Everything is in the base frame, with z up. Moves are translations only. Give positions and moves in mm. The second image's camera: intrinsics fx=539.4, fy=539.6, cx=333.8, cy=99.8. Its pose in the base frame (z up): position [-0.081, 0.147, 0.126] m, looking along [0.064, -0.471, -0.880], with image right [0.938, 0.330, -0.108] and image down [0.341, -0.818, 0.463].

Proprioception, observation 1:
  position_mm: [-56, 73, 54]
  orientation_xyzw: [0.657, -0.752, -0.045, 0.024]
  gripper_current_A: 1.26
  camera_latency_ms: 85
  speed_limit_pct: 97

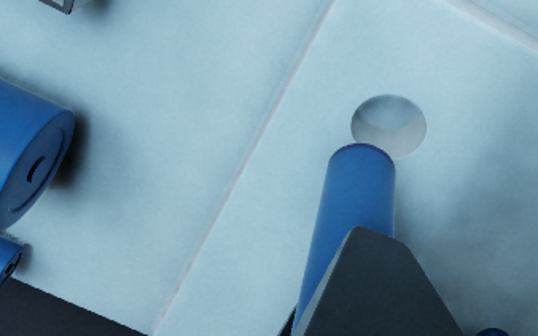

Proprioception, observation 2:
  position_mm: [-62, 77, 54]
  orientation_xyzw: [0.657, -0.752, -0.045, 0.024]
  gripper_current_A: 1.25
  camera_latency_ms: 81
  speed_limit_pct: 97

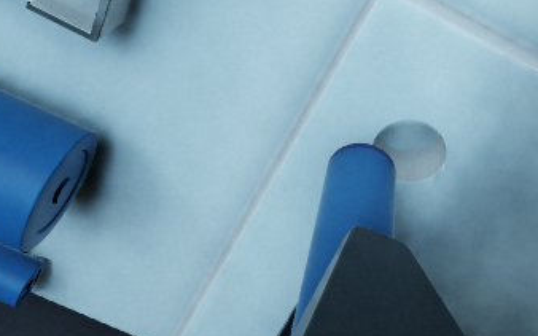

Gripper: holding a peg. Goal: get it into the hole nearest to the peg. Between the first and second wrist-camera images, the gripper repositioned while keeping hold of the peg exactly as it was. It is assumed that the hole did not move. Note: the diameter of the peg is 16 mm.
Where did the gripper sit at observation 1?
[-56, 73, 54]
